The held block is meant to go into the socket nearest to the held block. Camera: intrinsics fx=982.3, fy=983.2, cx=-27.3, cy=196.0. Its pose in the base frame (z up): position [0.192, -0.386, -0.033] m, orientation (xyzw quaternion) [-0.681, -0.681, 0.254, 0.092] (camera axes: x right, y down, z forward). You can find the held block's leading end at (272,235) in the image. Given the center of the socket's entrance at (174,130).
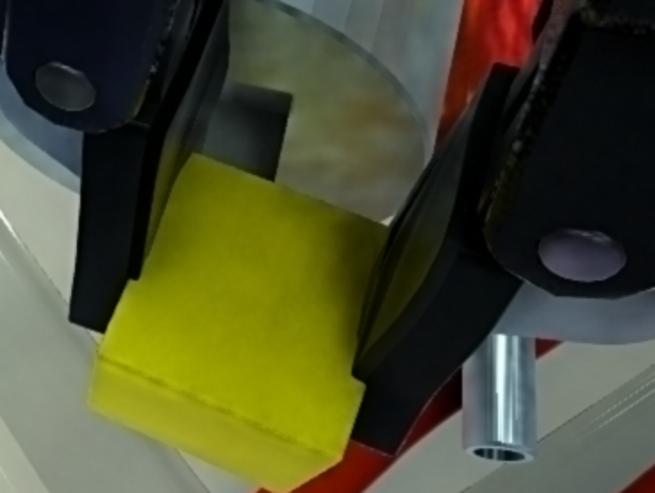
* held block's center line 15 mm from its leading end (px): (228,348)
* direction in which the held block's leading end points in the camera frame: [0.43, -0.83, 0.34]
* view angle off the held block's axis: 65.1 deg
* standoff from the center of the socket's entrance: 10.5 mm
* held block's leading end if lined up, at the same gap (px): (150,202)
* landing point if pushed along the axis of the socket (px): (293,159)
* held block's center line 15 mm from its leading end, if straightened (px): (241,352)

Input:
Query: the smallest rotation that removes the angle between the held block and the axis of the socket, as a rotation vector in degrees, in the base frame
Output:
[0, 0, 5]

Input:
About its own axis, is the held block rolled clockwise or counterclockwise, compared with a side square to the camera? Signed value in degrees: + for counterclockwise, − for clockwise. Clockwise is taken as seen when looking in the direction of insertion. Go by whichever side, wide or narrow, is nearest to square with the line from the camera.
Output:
-3.3

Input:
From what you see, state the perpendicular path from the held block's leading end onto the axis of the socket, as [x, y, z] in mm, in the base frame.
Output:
[-4.4, -13.9, 1.5]

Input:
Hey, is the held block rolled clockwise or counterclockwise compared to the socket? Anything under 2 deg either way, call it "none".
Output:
clockwise

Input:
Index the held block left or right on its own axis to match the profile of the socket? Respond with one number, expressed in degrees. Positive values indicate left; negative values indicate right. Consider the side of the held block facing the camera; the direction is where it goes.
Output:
6.6

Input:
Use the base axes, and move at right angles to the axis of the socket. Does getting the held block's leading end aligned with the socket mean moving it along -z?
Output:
no

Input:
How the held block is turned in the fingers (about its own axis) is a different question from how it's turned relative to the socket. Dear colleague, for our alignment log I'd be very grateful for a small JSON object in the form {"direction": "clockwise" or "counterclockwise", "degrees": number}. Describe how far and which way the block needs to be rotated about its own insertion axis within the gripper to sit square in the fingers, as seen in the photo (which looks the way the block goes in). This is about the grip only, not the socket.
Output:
{"direction": "counterclockwise", "degrees": 4.4}

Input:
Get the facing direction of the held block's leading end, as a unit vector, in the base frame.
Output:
[-0.92, 0.39, 0.01]

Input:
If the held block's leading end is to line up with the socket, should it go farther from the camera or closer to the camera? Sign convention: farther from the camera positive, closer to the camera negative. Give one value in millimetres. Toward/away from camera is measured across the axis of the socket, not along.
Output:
0.5
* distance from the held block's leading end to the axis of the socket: 14.6 mm
